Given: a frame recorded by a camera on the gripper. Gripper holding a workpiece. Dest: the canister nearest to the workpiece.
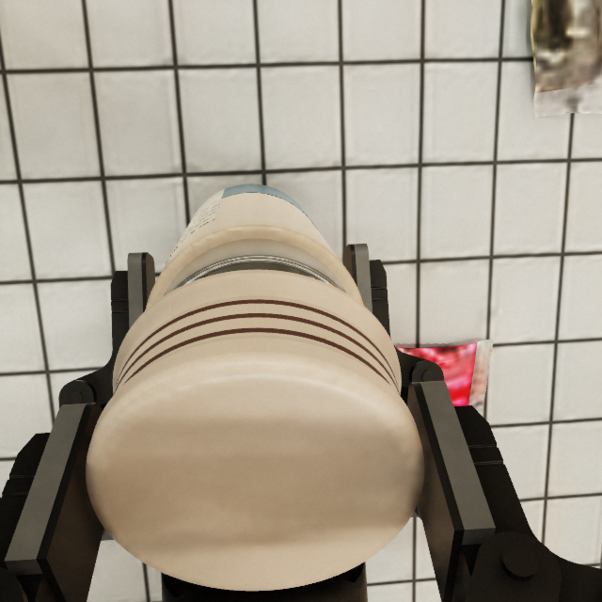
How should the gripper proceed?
Tilt the workpiece's back end 3° right and 19° to the near side, pivoting on its leading end. Then push it straight on.
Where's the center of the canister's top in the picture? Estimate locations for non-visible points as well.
(258, 367)
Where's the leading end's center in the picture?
(258, 389)
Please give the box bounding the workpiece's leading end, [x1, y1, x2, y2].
[115, 268, 398, 485]
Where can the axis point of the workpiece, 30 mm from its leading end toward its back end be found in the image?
(257, 495)
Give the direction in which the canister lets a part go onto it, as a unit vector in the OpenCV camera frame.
[-0.08, -0.25, 0.96]
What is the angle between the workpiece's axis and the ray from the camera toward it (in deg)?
41°
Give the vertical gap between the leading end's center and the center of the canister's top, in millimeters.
13 mm
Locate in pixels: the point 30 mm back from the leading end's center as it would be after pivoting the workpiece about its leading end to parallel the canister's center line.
(262, 453)
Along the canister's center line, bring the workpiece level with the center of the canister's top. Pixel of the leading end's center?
(257, 369)
